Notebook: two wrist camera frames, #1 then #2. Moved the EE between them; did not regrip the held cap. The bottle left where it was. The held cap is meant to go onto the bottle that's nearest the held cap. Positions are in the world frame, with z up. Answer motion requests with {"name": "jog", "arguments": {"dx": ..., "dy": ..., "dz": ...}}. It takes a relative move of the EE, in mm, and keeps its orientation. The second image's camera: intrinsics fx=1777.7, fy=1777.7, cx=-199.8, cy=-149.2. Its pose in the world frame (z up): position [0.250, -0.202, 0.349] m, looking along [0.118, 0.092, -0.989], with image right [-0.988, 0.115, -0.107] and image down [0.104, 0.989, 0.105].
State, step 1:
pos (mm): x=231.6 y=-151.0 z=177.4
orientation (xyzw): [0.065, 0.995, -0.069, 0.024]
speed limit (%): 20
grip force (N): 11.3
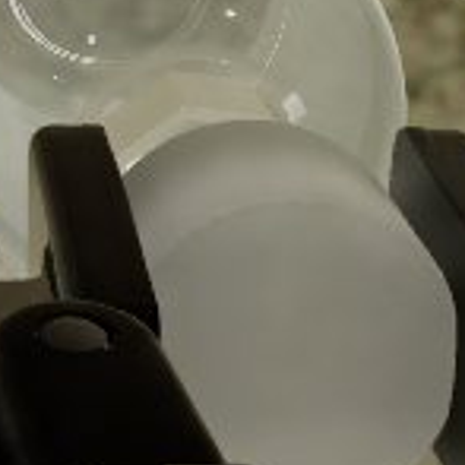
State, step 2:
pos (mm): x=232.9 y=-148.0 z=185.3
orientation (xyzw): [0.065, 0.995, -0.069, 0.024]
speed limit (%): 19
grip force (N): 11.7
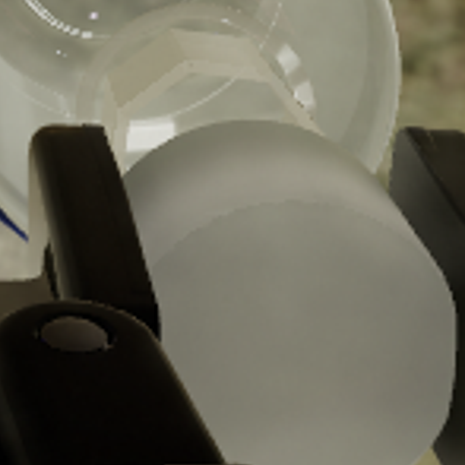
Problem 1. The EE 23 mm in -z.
{"name": "jog", "arguments": {"dx": 0.0, "dy": 0.0, "dz": -23.0}}

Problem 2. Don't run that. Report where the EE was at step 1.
x=231.6 y=-151.0 z=177.4
